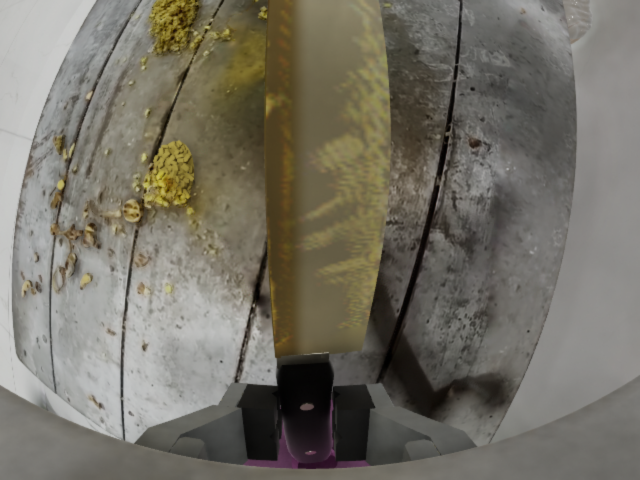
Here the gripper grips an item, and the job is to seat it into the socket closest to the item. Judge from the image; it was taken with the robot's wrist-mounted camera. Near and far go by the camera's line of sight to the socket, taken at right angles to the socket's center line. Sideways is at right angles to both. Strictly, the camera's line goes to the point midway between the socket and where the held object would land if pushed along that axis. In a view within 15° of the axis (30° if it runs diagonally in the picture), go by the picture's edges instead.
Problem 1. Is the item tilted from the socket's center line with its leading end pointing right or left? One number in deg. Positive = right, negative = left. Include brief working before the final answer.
Leading end at (310, 454)
50 mm back along its center line: (308, 405)
If it were straight, that would be at (287, 416)
The difference has a component of 23.8 px right
At about 3.14 px/mm, that's 23.8 / 3.14 = 7.6 mm
Its rear end leans asin(7.6 / 50) = 9° that way, so its leading end points left
=> -9
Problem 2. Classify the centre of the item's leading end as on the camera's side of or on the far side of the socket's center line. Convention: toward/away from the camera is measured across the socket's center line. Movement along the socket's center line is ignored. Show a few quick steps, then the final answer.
Leading end at (310, 454), socket at (314, 461)
Gap along the axis ≈ 5.4 mm
Pushed straight in, it lands at (312, 457)
Its miss has a component of 4.7 px away from the camera
Scale that way ≈ 1.96 px/mm
Offset = 4.7 / 1.96 = 2.4 mm
=> far side
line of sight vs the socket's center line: 15°
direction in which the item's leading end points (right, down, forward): [-0.01, 0.87, 0.49]
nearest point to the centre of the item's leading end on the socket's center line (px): (312, 458)
